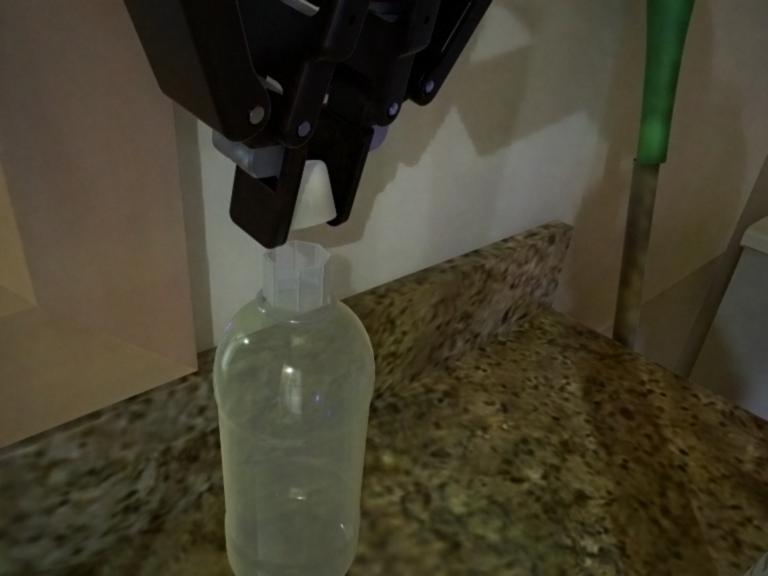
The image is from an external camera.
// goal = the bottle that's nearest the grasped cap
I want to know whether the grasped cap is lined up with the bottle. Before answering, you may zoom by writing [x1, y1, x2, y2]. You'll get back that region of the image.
[210, 170, 350, 310]
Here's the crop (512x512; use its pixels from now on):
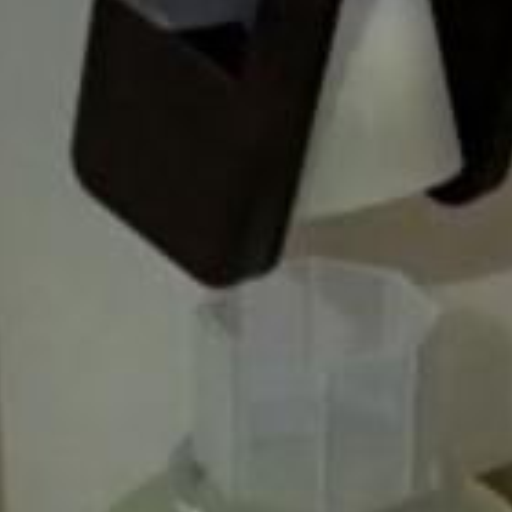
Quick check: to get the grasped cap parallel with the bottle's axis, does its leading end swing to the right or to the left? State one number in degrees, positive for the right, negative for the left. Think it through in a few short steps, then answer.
Leading end at (315, 193)
10 mm back along its center line: (294, 87)
If it were straight, that would be at (317, 92)
The difference has a component of 23.3 px to the left
At about 11.07 px/mm, that's 23.3 / 11.07 = 2.1 mm
Its upper end leans asin(2.1 / 10) = 12° that way, so its leading end points to the right
So: -12
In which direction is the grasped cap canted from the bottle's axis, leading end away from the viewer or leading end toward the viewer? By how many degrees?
15 degrees toward
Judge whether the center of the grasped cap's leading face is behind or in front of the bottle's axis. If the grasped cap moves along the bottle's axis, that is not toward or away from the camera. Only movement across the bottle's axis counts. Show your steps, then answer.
Leading end at (315, 193), bottle at (319, 310)
Gap along the axis ≈ 7.7 mm
Pushed straight on, it lands at (314, 267)
Its miss has a component of 42.3 px away from the viewer
Scale that way ≈ 4.84 px/mm
Offset = 42.3 / 4.84 = 8.7 mm
So: behind
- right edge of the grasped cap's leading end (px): (463, 166)
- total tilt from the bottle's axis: 19 degrees
